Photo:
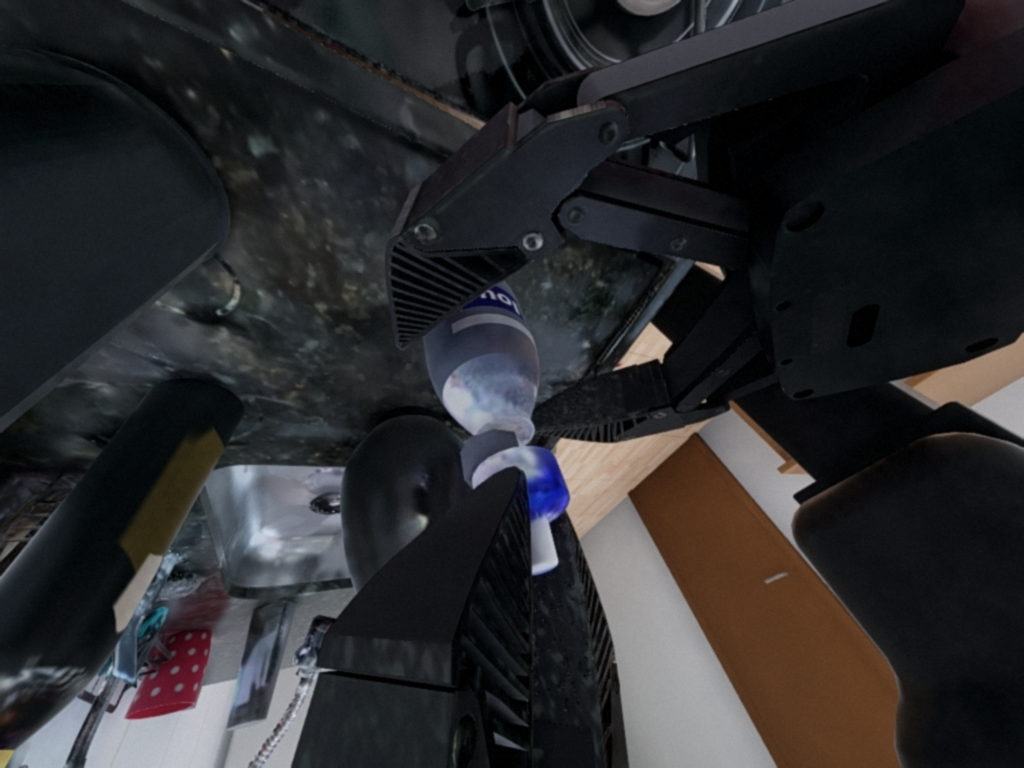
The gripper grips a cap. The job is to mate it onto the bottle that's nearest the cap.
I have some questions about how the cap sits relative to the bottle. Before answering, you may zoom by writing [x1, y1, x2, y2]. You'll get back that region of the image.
[370, 370, 630, 630]
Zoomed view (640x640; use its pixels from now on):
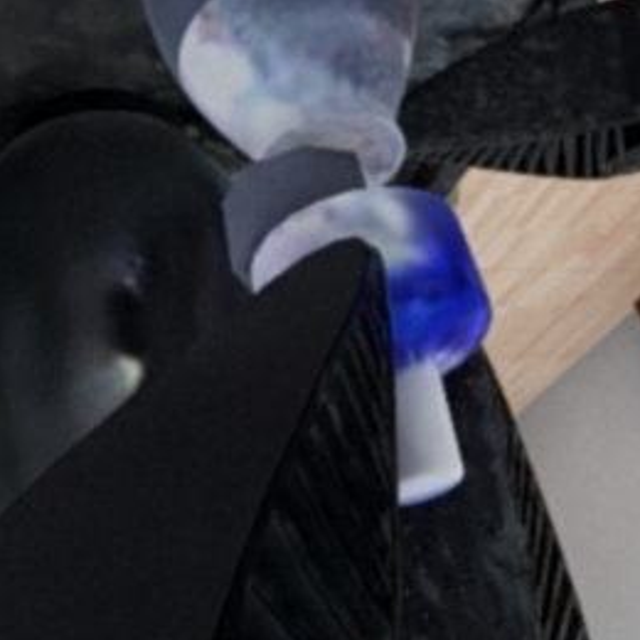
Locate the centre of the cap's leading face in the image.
[356, 250]
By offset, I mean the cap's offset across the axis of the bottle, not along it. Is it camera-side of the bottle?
Yes.
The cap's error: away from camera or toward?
Toward the camera.
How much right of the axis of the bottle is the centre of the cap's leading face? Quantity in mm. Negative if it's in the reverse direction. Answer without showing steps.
6.1
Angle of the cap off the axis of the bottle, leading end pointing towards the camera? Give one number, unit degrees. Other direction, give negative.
0
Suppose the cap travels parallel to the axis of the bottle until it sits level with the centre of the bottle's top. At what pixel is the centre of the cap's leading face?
[347, 219]
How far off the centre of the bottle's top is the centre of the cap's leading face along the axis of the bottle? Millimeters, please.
5.3 mm
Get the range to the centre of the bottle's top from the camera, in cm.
12.2 cm
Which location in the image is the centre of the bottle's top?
[314, 256]
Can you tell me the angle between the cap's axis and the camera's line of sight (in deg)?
60°
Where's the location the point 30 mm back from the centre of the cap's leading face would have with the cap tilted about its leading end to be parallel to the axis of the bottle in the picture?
[421, 480]
